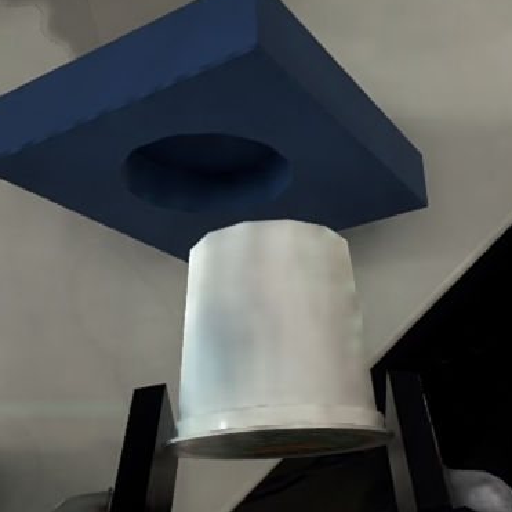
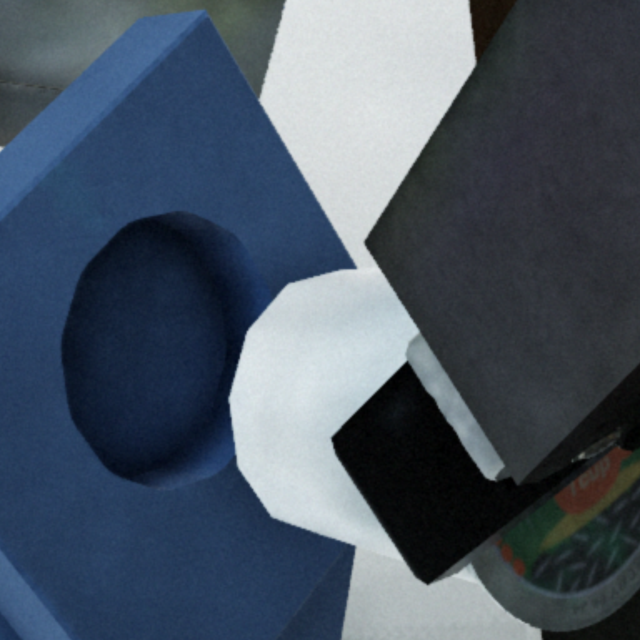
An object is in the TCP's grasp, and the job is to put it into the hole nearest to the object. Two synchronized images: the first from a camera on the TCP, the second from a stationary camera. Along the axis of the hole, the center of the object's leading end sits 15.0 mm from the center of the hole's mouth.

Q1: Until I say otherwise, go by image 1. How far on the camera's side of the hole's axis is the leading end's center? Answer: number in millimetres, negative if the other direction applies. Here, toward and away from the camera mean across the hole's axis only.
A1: -9
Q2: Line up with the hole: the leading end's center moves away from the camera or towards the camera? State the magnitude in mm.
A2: 9 mm towards
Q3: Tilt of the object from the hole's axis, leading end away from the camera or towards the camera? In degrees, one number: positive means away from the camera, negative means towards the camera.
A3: 0
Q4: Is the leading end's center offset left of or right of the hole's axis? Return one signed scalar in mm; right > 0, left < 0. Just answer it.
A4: 14
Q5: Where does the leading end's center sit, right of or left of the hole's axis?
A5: Right
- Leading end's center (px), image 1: (269, 250)
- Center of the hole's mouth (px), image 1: (207, 177)
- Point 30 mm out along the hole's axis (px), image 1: (208, 301)
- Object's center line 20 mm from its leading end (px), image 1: (273, 331)
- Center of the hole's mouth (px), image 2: (174, 350)
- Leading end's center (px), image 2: (323, 401)
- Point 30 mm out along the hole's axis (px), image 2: (321, 363)
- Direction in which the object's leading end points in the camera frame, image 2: [-0.69, -0.03, 0.72]
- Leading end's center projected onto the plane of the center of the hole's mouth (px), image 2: (252, 394)
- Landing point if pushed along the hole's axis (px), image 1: (267, 193)
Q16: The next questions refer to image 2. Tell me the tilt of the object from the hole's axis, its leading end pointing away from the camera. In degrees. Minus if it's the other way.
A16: 0
